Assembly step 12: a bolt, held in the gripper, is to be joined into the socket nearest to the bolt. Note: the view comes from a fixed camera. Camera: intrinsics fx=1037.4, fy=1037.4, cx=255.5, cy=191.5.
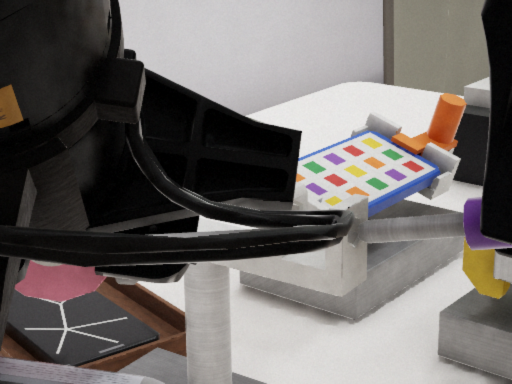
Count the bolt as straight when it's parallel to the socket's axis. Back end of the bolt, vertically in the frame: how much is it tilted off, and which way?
16°, up

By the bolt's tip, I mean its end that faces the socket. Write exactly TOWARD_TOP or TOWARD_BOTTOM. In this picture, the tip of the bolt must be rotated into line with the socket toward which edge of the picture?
TOWARD_TOP

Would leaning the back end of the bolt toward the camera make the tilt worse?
No
